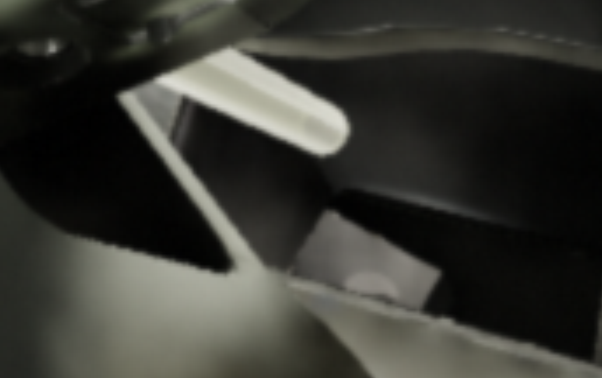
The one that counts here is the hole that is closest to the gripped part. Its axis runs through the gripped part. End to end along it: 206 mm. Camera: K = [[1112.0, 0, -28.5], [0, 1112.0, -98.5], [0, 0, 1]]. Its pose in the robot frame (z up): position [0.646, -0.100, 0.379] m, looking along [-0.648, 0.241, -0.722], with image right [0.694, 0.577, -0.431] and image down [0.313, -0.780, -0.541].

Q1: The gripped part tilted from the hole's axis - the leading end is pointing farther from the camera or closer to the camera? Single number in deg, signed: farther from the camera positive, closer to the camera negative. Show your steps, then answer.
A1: Leading end at (322, 129)
50 mm back along its center line: (224, 79)
If it were straight, that would be at (262, 12)
The difference has a component of 37.4 px closer to the camera
At about 5.32 px/mm, that's 37.4 / 5.32 = 7.0 mm
Its upper end leans asin(7.0 / 50) = 8° that way, so its leading end points farther from the camera
So: 8
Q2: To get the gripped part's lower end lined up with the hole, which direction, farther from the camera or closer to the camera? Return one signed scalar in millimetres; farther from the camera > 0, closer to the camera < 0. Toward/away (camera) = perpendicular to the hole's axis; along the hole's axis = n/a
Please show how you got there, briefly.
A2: Leading end at (322, 129), hole at (368, 298)
Gap along the axis ≈ 93.9 mm
Pushed straight in, it lands at (395, 271)
Its miss has a component of 13.1 px farther from the camera
Scale that way ≈ 4.05 px/mm
Offset = 13.1 / 4.05 = 3.2 mm
So: -3.2
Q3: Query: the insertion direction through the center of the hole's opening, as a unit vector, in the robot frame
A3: [0.00, 0.00, -1.00]
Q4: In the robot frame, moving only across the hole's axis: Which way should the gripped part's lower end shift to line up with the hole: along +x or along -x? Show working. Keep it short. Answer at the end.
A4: Move right ≈ -9.5 mm, along [0.55, 0.84, 0.00]
Move farther from the camera ≈ -3.2 mm, along [-0.84, 0.55, 0.00]
x: -9.5 × 0.55 + -3.2 × -0.84 = -2.5 mm
So: -x
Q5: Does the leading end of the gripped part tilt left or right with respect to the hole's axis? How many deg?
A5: right, 13°
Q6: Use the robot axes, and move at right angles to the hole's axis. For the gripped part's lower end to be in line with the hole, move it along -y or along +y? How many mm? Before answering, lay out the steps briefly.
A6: Move right ≈ -9.5 mm, along [0.55, 0.84, 0.00]
Move farther from the camera ≈ -3.2 mm, along [-0.84, 0.55, 0.00]
y: -9.5 × 0.84 + -3.2 × 0.55 = -9.7 mm
So: -y, 9.7 mm
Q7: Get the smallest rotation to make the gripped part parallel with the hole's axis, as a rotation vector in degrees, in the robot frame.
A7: [-15, 0, 0]
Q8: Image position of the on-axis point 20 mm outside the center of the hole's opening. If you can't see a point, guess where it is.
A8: (354, 275)
